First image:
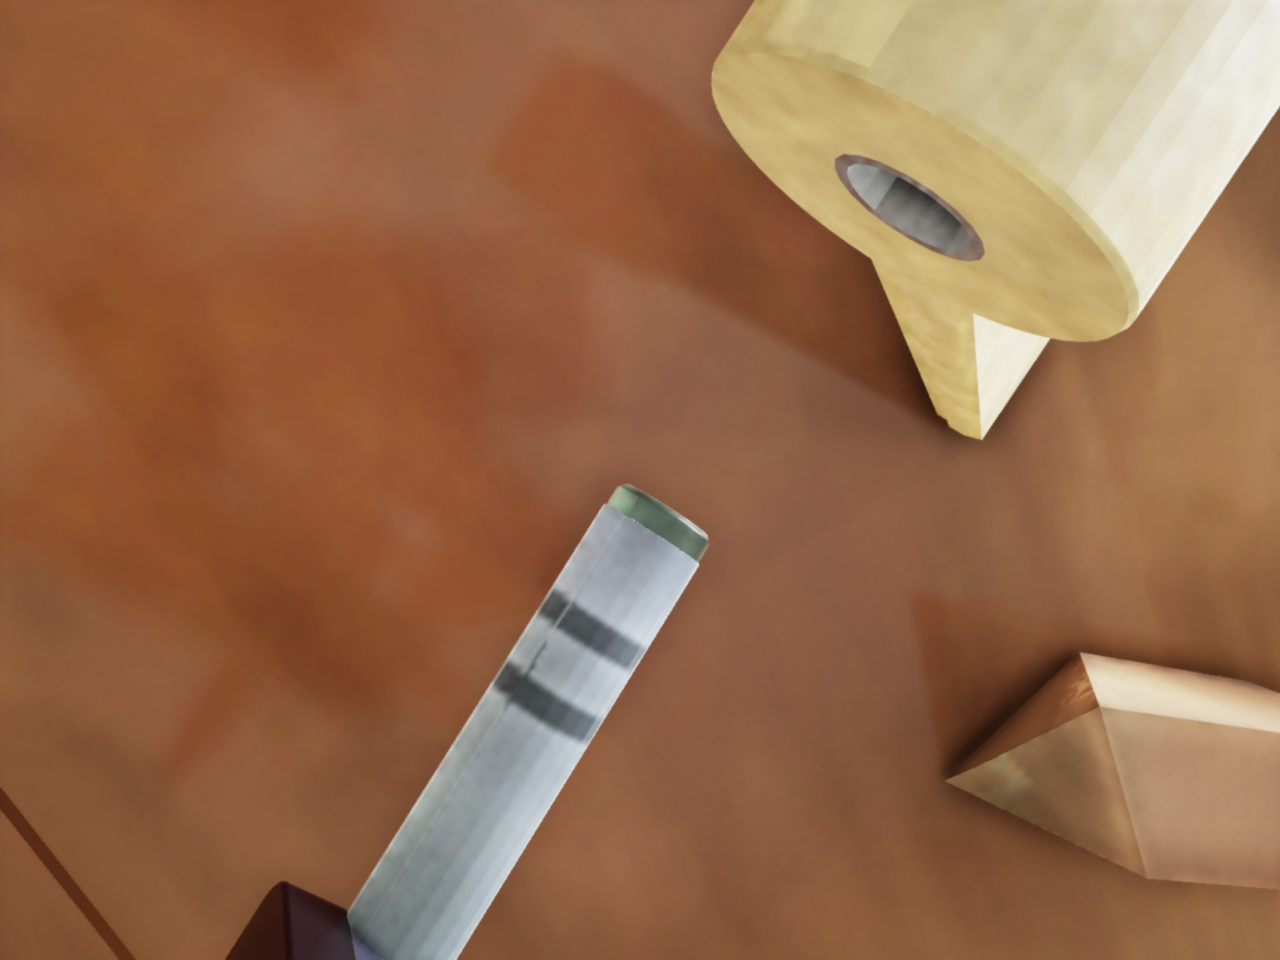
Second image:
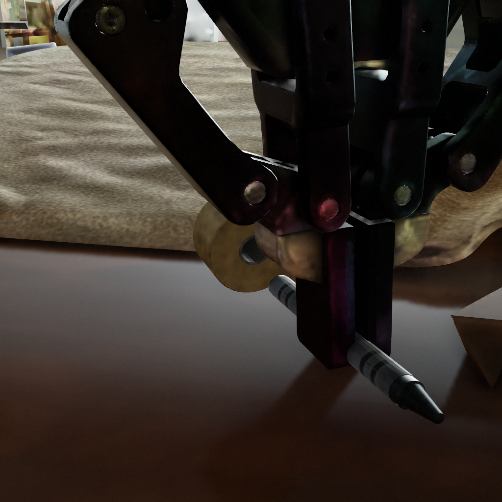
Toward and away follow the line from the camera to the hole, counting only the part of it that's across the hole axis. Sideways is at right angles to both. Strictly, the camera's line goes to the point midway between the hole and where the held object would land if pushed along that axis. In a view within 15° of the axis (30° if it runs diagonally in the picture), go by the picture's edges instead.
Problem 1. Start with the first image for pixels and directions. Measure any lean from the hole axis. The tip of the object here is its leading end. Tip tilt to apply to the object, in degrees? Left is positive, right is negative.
-2°
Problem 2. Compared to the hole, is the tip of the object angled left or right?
Left.
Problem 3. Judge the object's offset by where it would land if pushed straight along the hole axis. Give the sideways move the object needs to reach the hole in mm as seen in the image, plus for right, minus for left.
+2.4 mm
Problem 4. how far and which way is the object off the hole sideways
2.4 mm left
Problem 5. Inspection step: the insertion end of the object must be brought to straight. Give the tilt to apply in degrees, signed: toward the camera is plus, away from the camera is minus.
7°
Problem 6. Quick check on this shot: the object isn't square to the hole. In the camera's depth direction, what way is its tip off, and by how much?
Away from the camera, 7°
